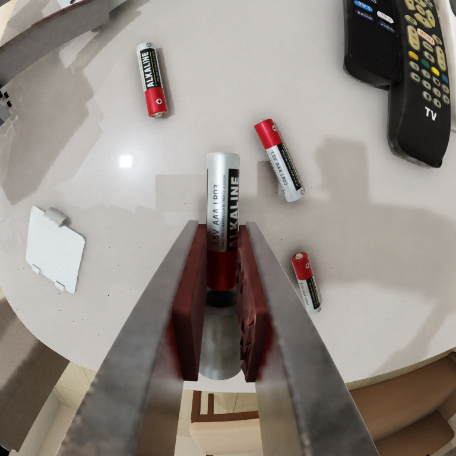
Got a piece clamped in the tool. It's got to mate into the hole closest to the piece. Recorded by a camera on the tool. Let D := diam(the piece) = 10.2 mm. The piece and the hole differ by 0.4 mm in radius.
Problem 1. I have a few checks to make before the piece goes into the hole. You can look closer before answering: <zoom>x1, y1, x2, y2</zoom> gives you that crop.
<zoom>130, 180, 290, 340</zoom>
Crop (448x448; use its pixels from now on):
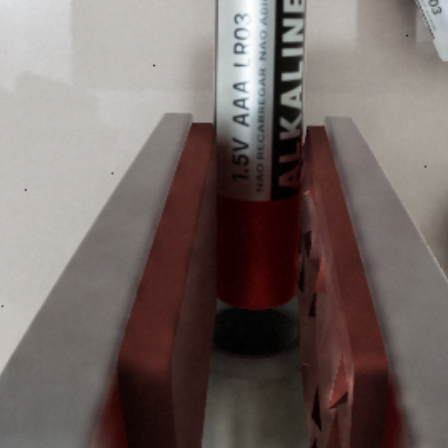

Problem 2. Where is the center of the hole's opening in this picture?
(251, 329)

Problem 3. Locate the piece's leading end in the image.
(254, 300)

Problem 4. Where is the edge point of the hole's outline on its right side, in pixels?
(296, 330)

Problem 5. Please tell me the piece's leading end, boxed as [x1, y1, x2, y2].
[214, 283, 295, 319]

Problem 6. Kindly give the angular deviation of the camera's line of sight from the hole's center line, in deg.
56.1°

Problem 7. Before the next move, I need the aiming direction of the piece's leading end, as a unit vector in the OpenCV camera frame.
[-0.02, 0.98, 0.20]

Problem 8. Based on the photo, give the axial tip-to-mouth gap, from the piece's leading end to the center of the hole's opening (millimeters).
2.9 mm

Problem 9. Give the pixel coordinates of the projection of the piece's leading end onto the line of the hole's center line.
(252, 309)

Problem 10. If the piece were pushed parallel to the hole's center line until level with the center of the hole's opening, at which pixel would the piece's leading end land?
(254, 320)

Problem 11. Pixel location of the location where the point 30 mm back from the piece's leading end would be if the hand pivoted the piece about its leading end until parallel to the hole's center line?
(260, 57)

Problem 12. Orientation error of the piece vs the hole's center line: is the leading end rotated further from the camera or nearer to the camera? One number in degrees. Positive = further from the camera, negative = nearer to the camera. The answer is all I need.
-4.5

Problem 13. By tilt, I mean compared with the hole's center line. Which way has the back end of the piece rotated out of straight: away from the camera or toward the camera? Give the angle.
Away from the camera, 4.5°

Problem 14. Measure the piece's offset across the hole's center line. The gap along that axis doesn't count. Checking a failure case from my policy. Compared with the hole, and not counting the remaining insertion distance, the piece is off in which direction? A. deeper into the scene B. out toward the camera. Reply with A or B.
A

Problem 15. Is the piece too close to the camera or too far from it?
Too far

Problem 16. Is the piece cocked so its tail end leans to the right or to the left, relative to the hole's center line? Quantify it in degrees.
left, 0.2°
